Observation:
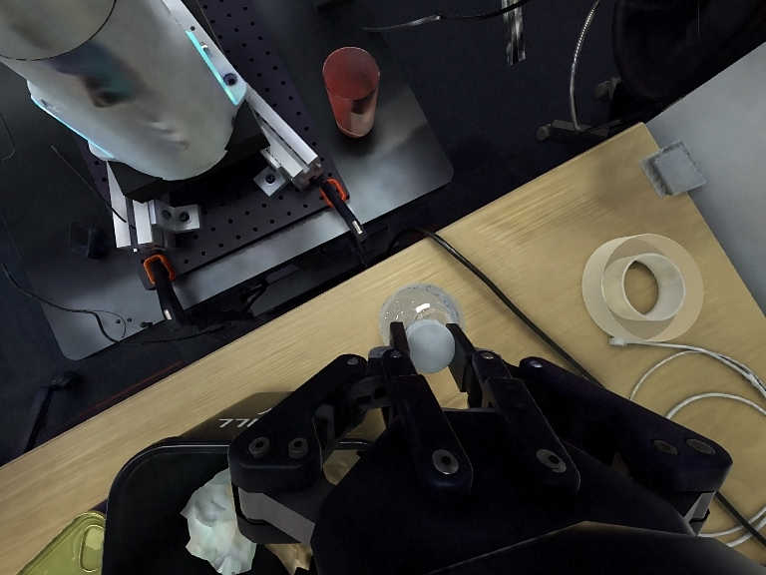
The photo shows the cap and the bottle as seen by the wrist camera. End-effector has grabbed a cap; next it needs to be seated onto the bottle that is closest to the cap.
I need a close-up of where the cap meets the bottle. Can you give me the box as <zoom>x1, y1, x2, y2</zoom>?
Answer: <zoom>370, 280, 500, 410</zoom>
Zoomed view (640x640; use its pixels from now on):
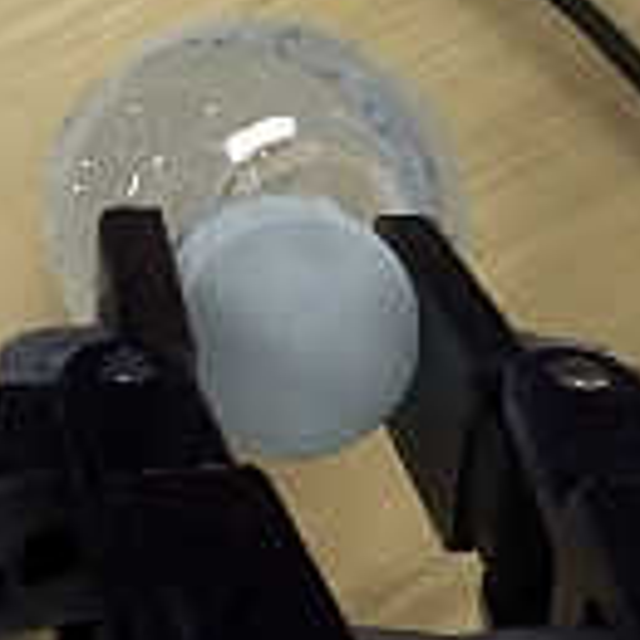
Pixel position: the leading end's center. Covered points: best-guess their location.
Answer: [274, 312]
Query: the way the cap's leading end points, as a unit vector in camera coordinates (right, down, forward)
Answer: [-0.04, 0.00, 1.00]
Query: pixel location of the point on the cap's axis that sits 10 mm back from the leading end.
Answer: [292, 330]
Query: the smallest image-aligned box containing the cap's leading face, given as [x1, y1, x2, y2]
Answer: [149, 188, 398, 437]
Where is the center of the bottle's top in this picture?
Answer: [323, 239]
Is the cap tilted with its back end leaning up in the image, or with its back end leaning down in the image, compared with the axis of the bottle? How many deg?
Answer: 4° down
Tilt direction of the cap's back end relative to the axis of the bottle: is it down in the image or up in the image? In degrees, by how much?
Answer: 4° down
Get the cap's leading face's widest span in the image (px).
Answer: 250
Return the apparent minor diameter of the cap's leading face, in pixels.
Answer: 247
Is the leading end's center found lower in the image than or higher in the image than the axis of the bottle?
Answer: lower
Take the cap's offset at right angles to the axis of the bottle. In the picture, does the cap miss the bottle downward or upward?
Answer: It misses downward in the picture.
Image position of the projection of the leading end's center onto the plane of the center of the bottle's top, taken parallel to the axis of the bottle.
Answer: [262, 304]
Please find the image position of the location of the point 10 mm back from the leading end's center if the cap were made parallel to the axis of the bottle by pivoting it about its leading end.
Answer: [291, 324]
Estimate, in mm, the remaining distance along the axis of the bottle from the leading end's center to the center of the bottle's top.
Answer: Unclear from nearly end-on: probably 0 to 18 mm. A side view would settle it.
